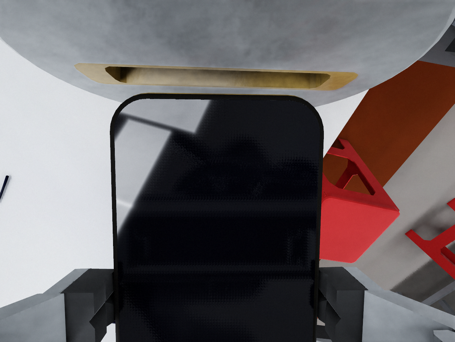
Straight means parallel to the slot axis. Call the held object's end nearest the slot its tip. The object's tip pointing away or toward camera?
toward

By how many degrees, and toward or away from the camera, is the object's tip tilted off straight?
3 degrees, toward the camera.

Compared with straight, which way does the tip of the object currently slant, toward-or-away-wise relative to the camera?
Toward the camera

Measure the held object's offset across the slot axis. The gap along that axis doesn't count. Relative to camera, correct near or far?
Far

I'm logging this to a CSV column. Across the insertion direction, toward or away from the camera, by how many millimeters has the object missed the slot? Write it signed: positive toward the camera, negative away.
1.5

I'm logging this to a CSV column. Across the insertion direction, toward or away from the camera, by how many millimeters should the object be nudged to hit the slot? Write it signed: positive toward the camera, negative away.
-1.5
